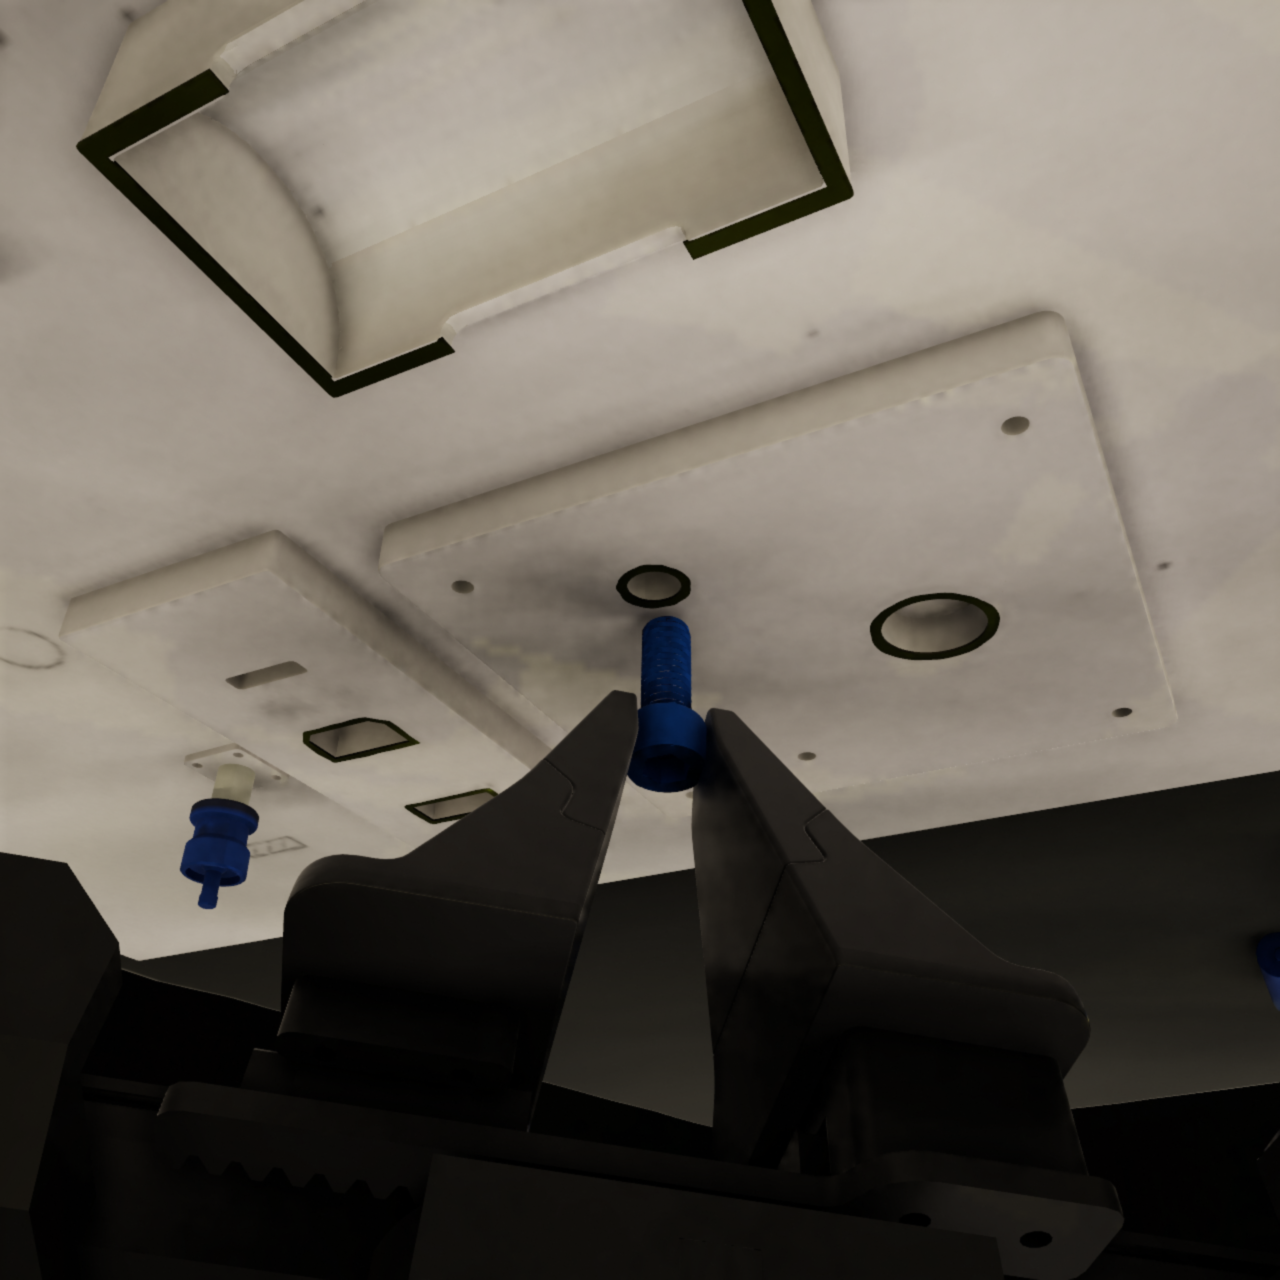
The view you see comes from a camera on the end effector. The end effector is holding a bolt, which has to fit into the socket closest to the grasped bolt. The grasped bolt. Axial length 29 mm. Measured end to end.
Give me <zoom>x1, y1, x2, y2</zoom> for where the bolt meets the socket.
<zoom>520, 530, 810, 820</zoom>
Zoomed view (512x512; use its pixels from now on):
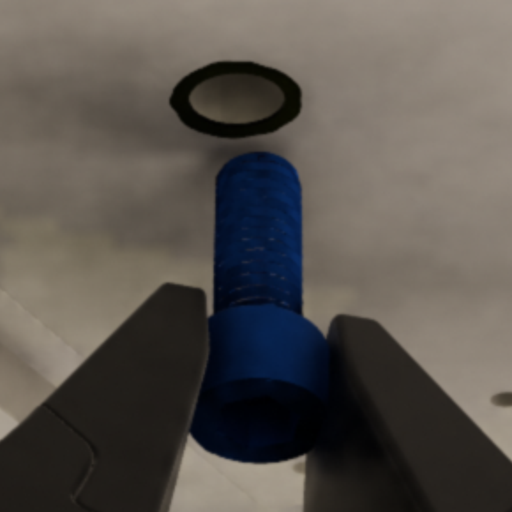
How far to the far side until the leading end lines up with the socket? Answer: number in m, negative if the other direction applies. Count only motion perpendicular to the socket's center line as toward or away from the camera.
-0.008
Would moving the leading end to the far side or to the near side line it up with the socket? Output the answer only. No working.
Near side
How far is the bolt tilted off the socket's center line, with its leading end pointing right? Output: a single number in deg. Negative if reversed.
0
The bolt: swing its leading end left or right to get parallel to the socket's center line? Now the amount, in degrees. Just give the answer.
0 degrees
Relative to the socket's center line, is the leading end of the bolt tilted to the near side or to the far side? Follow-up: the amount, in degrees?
11 degrees to the far side
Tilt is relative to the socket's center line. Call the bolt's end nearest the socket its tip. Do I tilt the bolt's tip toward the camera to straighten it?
Yes.
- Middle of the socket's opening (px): (236, 100)
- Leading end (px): (258, 181)
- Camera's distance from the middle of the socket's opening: 20.0 cm
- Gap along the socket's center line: 0.004 m
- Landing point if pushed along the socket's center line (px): (258, 150)
